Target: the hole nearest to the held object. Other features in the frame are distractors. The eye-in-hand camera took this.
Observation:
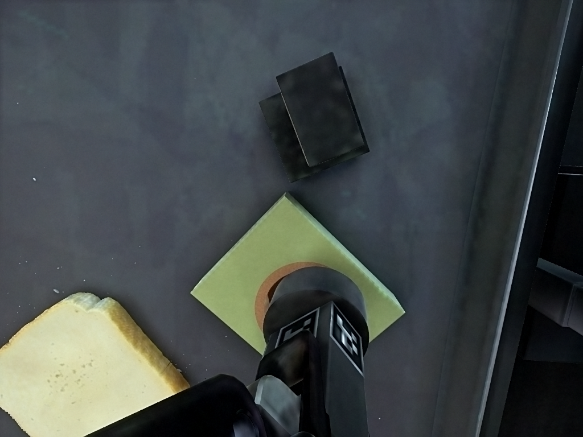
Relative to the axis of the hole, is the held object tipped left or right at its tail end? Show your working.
Leading end at x=318, y=307
10 mm back along its center line: x=316, y=321
If it were straight, that would be at x=319, y=319
The difference has a component of 3.1 px left
At about 2.38 px/mm, that's 3.1 / 2.38 = 1.3 mm
Its tail end leans asin(1.3 / 10) = 7° that way, so its leading end points right
Answer: Left

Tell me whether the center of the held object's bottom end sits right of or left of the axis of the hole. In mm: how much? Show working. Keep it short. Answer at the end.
Leading end at x=318, y=307, hole at x=305, y=309
Gap along the axis ≈ 21.3 mm
Pushed straight in, it lands at x=316, y=286
Its miss has a component of 11.9 px right
Scale that way ≈ 1.89 px/mm
Offset = 11.9 / 1.89 = 6.3 mm
Answer: 6.3 mm right

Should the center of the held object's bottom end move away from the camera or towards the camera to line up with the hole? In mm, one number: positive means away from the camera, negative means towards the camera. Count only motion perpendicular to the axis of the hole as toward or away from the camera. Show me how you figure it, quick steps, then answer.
Leading end at x=318, y=307, hole at x=305, y=309
Gap along the axis ≈ 21.3 mm
Pushed straight in, it lands at x=316, y=286
Its miss has a component of 22.6 px towards the camera
Scale that way ≈ 1.73 px/mm
Offset = 22.6 / 1.73 = 13.1 mm
Answer: 13.1

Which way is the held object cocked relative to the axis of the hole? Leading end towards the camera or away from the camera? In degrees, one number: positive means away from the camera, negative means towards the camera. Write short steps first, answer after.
If it were straight, the held object would be seen about 29° from end-on
It's seen about 35° from end-on
Its tail end leans 35 - 29 = 6° away from the camera, so its leading end points towards the camera
Answer: -6
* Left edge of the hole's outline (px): x=264, y=311
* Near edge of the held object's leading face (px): x=315, y=265
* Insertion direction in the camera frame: [0.04, -0.21, 0.98]
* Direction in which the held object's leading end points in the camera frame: [0.16, -0.30, 0.94]
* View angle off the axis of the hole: 30°
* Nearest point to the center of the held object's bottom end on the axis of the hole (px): x=305, y=333
